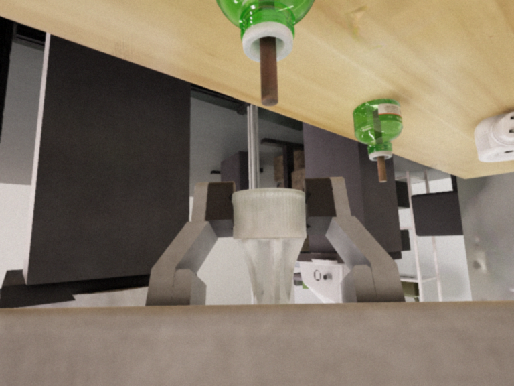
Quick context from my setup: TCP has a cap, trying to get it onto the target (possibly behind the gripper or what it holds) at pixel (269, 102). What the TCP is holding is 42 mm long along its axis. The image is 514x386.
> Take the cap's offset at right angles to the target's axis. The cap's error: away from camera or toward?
Away from the camera.

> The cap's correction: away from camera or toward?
Toward the camera.

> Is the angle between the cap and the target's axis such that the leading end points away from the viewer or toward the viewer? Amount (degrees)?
0°

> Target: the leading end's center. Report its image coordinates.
(267, 194)

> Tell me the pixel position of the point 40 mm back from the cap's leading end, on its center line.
(271, 301)

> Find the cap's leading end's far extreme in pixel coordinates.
(268, 199)

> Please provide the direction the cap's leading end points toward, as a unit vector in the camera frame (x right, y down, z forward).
[-0.03, -0.99, 0.17]

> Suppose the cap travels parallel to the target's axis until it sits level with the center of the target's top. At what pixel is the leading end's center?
(265, 105)

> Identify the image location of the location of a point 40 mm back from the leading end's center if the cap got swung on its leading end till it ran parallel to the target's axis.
(271, 301)

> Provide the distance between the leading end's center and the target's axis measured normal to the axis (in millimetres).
3 mm
